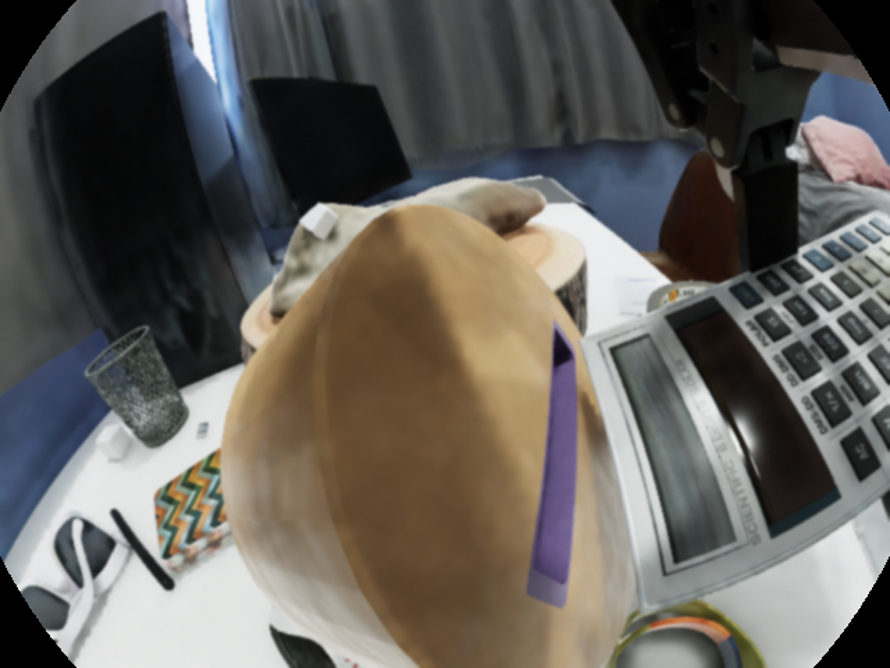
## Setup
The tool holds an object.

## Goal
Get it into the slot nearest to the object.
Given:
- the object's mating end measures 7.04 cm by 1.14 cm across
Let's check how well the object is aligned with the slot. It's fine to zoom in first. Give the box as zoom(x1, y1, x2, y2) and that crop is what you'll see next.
zoom(400, 178, 890, 668)
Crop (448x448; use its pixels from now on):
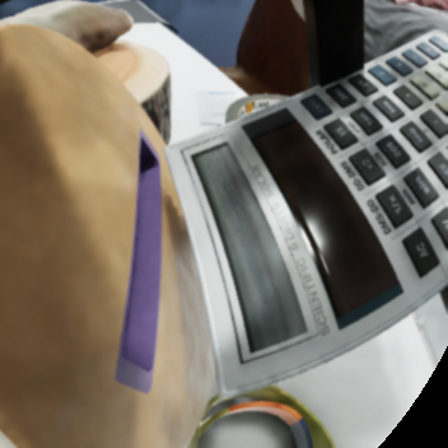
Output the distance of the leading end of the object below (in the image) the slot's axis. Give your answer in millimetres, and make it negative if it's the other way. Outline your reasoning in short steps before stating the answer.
Leading end at [193, 255], slot at [149, 227]
Gap along the axis ≈ 8.7 mm
Pushed straight in, it lands at [161, 265]
Its miss has a component of 39.8 px toward the bottom of the picture
Scale that way ≈ 3.87 px/mm
Offset = 39.8 / 3.87 = 10.3 mm
=> +10.3
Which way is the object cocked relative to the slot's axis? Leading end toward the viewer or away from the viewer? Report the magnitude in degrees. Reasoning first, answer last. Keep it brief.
If it were straight, the object would be seen about 75° from end-on
It's seen about 89° from end-on
Its tail end leans 89 - 75 = 14° away from the viewer, so its leading end points toward the viewer
=> Toward, 14°
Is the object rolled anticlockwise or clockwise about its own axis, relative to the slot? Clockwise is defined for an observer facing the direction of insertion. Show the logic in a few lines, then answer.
Across its leading end, its midline runs from [166, 159] to [219, 400]
Matched to the slot, that would run from [170, 173] to [218, 396]
So it's rolled about 10° anticlockwise
=> Anticlockwise
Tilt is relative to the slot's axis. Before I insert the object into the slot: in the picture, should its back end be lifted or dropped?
Lifted
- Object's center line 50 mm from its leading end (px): [363, 182]
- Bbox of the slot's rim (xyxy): [120, 135, 159, 375]
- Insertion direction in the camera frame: [-0.72, 0.43, 0.54]
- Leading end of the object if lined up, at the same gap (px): [180, 216]
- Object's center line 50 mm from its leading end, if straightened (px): [380, 167]
